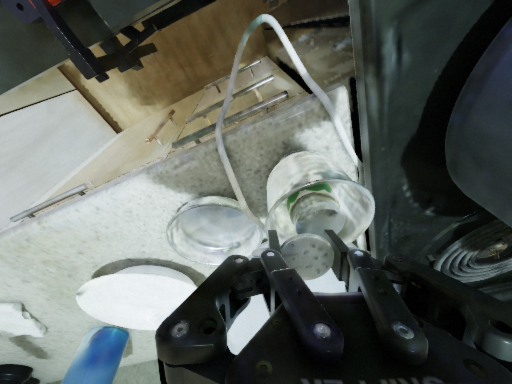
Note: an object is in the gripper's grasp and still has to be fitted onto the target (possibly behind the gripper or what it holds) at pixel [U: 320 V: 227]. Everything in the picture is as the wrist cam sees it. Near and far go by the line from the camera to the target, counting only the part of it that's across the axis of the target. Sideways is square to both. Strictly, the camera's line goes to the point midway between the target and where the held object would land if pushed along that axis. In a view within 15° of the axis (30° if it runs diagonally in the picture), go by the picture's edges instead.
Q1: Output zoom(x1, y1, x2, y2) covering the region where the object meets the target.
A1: zoom(200, 140, 380, 320)
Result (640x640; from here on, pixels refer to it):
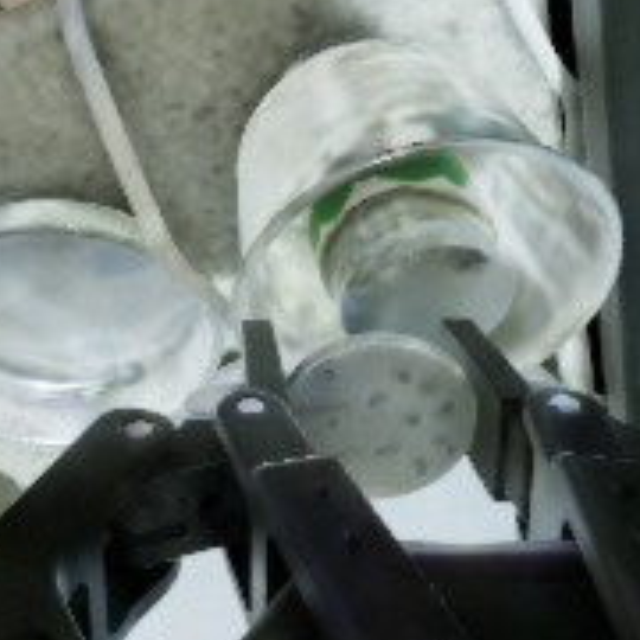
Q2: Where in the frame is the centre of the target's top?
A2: (428, 309)
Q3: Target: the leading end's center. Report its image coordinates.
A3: (372, 410)
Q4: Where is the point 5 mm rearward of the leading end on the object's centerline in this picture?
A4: (377, 427)
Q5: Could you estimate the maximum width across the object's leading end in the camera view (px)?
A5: 196 px
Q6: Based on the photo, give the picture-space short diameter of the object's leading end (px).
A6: 152 px
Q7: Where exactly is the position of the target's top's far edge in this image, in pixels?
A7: (443, 359)
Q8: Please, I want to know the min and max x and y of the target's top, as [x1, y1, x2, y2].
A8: [342, 246, 515, 364]
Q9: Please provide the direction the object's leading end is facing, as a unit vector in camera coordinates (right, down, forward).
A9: [0.03, -0.39, 0.92]
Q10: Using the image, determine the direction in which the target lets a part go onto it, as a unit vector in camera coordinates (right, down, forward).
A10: [-0.06, -0.62, 0.78]
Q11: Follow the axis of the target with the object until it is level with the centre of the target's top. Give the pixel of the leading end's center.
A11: (342, 305)
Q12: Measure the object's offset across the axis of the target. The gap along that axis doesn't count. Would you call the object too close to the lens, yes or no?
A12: Yes
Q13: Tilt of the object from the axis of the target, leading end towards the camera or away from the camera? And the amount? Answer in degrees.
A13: Away, 16 deg
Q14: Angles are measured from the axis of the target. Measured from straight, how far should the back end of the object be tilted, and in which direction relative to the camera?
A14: 16°, away from the camera
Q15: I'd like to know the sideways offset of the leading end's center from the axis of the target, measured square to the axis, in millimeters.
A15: 21.2 mm
